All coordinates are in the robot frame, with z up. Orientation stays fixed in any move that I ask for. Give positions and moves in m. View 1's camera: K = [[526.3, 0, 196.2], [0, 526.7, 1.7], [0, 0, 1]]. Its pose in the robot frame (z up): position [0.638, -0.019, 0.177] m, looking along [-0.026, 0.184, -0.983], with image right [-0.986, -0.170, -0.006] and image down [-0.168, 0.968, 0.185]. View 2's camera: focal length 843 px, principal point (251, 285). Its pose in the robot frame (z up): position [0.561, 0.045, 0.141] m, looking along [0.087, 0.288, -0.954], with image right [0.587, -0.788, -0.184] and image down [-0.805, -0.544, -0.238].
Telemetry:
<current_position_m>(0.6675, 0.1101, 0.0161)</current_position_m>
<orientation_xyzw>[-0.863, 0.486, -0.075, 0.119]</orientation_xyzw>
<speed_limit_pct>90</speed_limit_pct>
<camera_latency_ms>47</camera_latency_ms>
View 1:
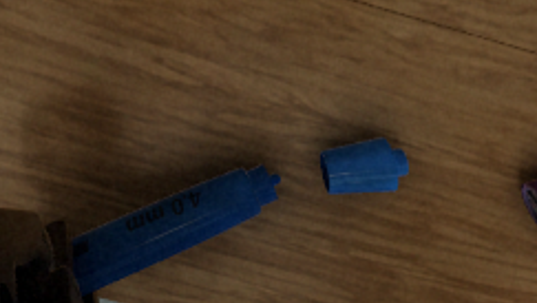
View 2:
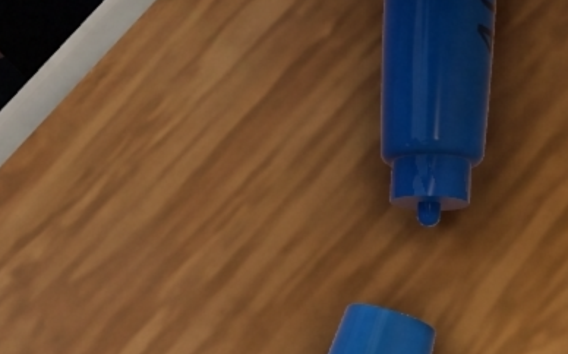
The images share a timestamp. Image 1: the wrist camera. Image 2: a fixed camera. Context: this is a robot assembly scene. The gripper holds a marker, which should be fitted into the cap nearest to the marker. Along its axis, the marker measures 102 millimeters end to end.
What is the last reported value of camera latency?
47 ms
